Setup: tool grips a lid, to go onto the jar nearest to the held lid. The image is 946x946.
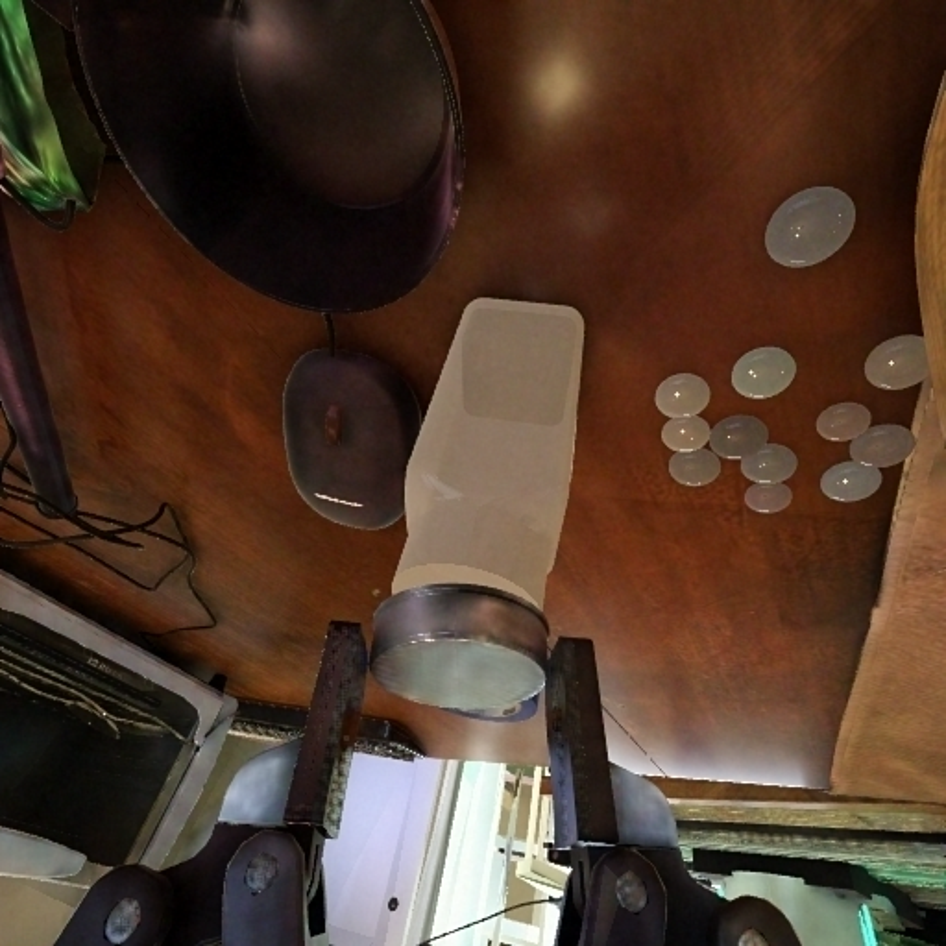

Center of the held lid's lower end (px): (461, 629)
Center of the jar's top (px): (465, 606)
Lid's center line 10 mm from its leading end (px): (458, 669)
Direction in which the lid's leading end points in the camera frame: [0.05, -0.73, 0.68]
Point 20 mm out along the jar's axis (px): (446, 688)
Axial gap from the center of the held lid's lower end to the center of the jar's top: 0.0037 m
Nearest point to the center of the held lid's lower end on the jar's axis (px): (462, 620)
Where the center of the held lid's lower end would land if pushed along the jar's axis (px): (464, 615)
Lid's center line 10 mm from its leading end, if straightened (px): (451, 668)
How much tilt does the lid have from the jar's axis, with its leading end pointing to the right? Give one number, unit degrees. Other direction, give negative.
-8
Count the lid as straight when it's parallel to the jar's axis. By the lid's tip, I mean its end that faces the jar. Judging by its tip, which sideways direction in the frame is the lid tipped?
Left
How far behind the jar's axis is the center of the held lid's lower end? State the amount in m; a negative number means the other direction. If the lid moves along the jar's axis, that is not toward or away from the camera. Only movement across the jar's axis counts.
0.0046
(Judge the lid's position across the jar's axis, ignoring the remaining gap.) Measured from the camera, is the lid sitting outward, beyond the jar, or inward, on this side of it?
Outward
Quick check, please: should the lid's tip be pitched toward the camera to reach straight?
Yes
